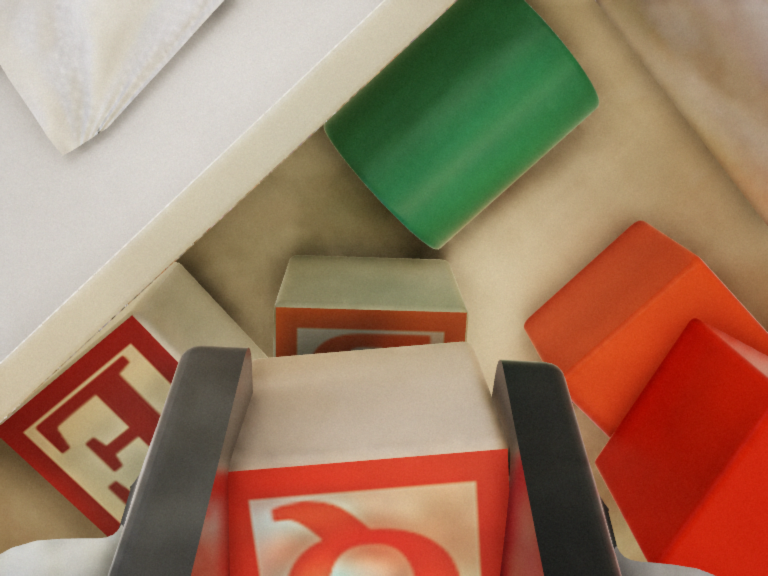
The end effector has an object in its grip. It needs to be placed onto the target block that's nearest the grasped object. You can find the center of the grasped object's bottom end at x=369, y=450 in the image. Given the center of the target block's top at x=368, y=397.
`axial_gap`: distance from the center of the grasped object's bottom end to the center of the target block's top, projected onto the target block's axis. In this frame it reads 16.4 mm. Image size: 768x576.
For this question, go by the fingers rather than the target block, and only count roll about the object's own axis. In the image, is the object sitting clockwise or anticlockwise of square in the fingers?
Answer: anticlockwise
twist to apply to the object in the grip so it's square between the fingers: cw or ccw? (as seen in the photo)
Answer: cw
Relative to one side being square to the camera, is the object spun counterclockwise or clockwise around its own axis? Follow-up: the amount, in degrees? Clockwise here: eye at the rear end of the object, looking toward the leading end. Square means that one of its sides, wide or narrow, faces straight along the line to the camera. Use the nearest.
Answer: counterclockwise, 4 degrees
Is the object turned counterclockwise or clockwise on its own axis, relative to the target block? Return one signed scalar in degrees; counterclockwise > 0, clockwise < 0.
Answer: 7
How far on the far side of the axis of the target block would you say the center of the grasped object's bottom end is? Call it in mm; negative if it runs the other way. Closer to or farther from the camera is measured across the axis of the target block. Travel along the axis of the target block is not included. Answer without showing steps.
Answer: 0
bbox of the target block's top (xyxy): [272, 303, 470, 484]
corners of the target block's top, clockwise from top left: x=272, y=303, x=470, y=309, x=457, y=484, x=272, y=480
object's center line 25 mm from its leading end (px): x=371, y=561
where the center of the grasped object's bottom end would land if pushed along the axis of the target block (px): x=368, y=399
